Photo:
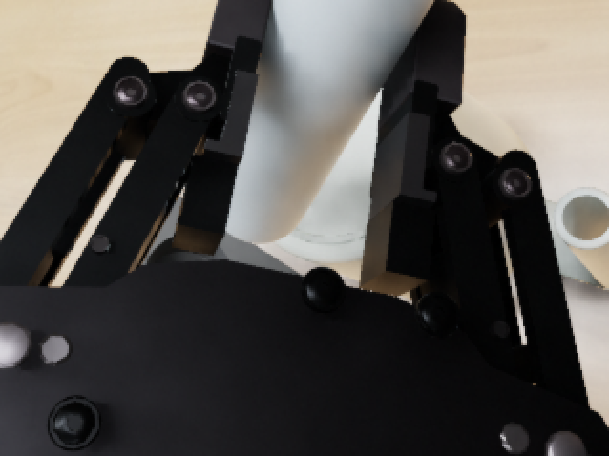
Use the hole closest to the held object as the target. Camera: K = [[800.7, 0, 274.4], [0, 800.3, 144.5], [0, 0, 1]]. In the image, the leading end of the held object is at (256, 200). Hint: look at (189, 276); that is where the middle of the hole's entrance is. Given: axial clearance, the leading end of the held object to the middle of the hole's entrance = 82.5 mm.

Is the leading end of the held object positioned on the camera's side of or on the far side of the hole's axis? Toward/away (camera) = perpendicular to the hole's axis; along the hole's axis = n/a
camera's side

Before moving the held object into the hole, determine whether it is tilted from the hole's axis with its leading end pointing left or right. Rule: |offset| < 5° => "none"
none

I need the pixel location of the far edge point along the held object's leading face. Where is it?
(271, 160)

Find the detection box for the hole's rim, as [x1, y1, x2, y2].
[144, 234, 232, 319]

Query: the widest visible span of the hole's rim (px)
89 px

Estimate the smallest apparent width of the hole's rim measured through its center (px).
85 px

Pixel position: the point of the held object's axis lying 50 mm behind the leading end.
(302, 99)

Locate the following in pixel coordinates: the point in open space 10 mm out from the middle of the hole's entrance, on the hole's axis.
(192, 266)

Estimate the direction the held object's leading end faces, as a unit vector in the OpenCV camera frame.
[-0.20, 0.45, 0.87]

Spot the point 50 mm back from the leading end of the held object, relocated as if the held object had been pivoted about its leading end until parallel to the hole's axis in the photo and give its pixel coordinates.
(302, 99)

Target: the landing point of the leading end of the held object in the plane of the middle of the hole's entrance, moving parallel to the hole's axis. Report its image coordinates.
(212, 295)

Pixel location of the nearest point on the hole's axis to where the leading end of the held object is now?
(224, 174)

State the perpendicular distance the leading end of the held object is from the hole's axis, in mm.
10.3 mm
